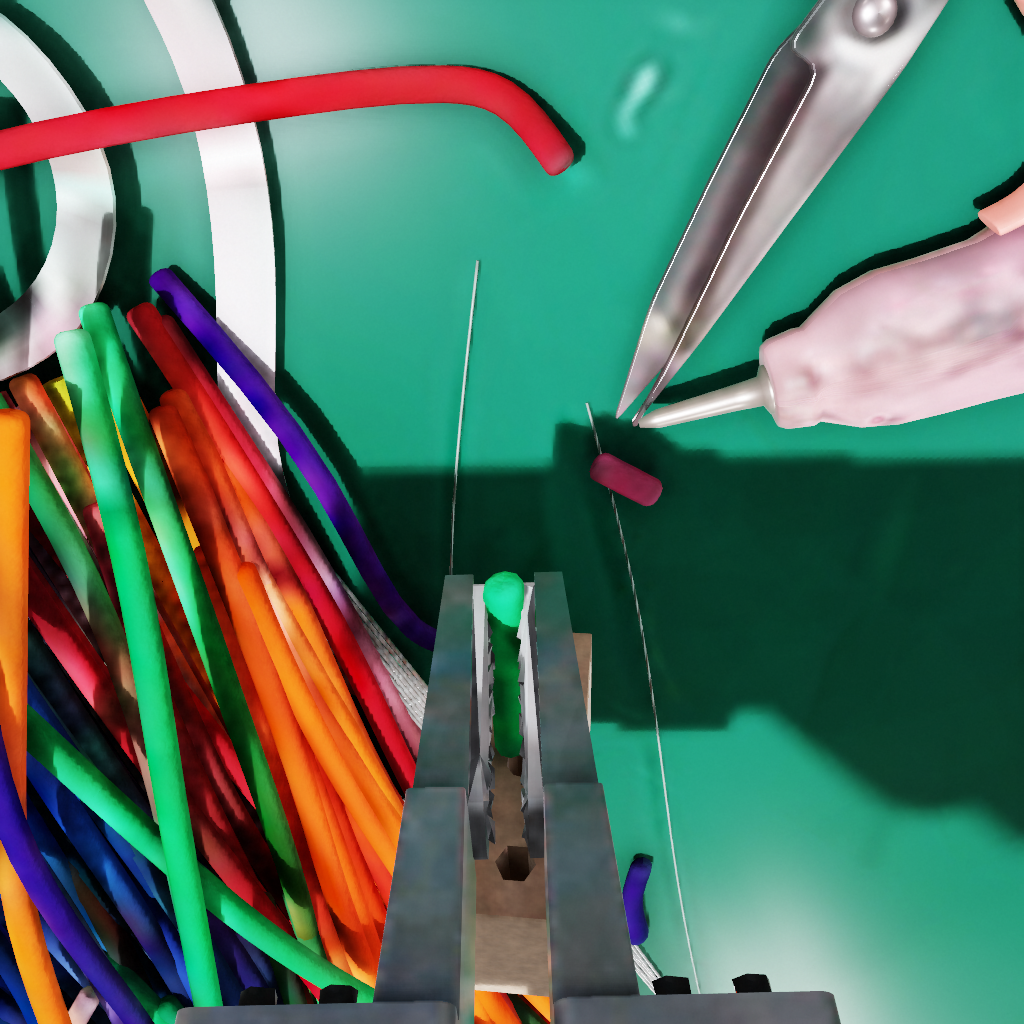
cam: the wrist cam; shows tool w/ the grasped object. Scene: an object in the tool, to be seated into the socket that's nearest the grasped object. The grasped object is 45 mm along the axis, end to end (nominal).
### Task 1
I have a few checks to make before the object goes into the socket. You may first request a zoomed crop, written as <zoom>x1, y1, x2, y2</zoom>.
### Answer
<zoom>410, 620, 600, 810</zoom>
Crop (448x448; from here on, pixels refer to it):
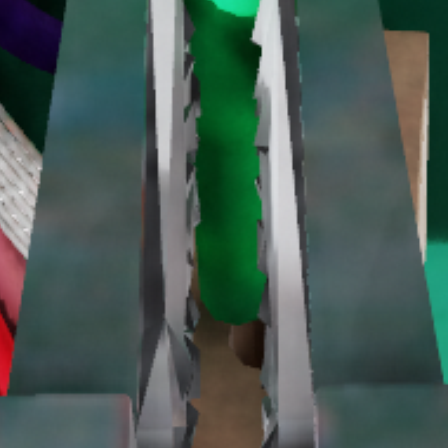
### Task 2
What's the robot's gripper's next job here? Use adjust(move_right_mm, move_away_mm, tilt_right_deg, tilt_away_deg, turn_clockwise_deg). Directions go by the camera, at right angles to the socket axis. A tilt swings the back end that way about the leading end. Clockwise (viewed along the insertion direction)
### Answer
adjust(2.4, -2.4, -1, 0, 0)
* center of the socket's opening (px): [274, 330]
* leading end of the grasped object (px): [241, 298]
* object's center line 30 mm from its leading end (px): [227, 56]
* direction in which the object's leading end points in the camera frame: [0.03, 0.73, 0.68]
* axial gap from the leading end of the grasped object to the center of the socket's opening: 1 mm
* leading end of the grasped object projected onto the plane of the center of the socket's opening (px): [242, 306]
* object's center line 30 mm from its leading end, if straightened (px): [221, 54]
